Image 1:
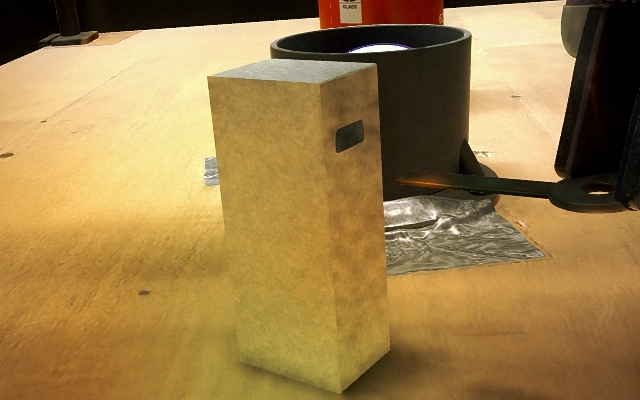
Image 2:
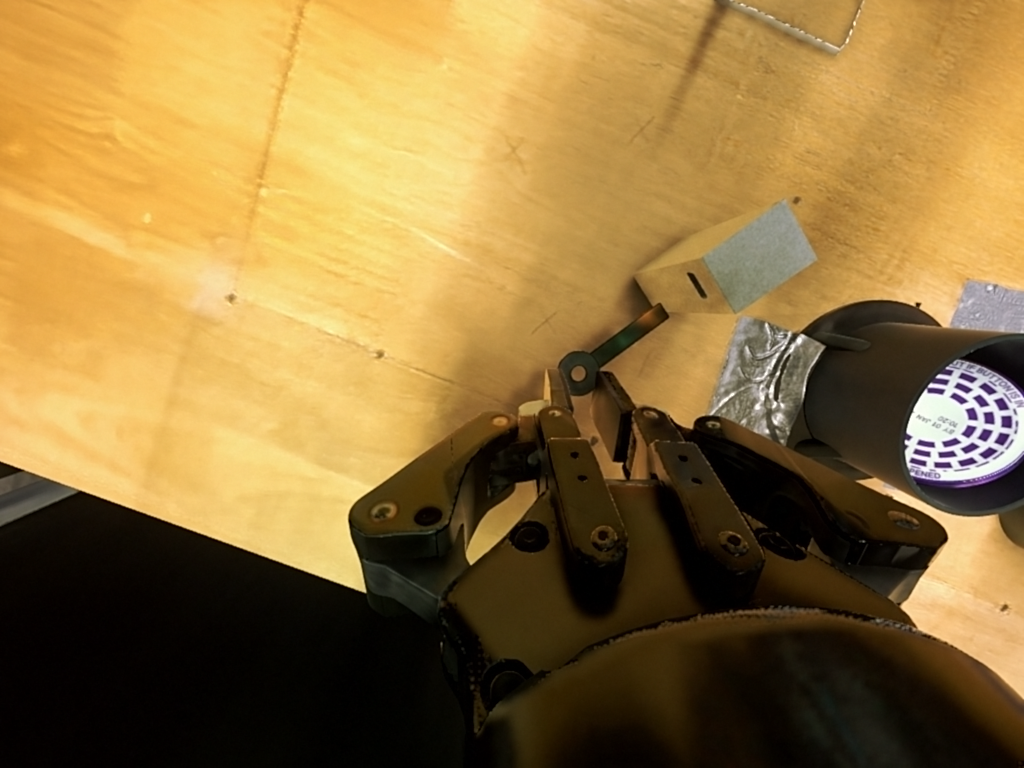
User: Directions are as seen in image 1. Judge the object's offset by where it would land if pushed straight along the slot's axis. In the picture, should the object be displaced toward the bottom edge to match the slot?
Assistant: No
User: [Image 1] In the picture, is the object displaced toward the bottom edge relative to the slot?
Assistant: Yes
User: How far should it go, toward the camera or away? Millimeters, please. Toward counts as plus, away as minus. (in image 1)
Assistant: +6 mm
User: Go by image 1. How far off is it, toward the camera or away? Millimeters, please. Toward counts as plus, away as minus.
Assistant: -6 mm
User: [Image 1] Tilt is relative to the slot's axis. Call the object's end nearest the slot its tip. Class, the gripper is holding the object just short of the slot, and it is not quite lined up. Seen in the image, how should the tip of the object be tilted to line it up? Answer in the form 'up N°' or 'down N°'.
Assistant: up 3°
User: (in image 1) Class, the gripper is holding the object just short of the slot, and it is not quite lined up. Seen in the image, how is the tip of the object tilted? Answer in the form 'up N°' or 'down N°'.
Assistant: down 3°
